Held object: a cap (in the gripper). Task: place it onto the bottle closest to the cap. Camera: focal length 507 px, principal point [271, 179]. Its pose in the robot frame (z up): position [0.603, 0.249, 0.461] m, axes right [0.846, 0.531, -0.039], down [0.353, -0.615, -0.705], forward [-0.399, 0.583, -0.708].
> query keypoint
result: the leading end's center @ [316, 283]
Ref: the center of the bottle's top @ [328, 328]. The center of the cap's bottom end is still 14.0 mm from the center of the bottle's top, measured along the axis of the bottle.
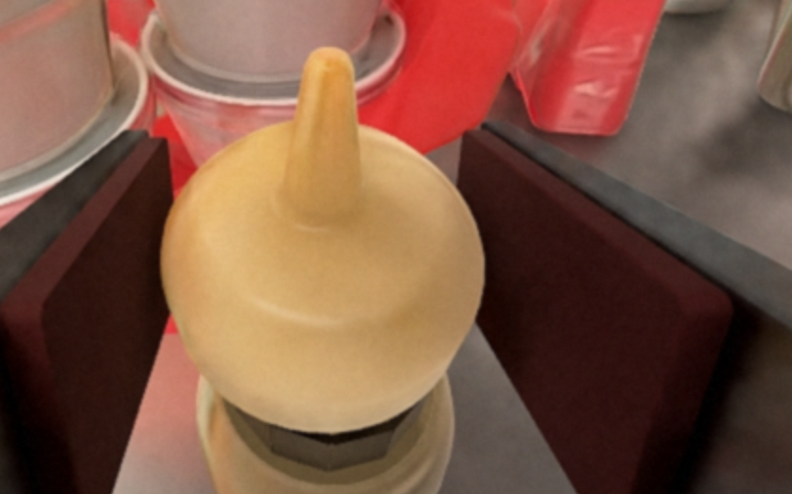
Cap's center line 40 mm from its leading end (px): [328, 65]
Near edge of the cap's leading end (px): [305, 435]
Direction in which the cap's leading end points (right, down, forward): [0.04, 0.65, 0.75]
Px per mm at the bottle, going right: 5.9
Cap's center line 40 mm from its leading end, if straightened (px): [325, 48]
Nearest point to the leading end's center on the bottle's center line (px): [331, 283]
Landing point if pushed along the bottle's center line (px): [314, 329]

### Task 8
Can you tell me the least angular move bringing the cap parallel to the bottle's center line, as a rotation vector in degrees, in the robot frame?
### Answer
[-3, -2, 0]

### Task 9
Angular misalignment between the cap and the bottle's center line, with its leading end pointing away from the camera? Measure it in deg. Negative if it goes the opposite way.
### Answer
4

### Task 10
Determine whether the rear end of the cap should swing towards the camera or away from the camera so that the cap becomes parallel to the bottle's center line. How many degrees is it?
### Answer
Away, 4 degrees

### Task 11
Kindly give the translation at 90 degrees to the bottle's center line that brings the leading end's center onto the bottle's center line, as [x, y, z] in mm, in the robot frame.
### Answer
[2.0, 1.3, 0.0]

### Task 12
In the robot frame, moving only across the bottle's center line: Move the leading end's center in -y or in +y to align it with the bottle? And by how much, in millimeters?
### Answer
+y, 1.3 mm

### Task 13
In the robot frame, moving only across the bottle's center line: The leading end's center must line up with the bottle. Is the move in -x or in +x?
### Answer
+x
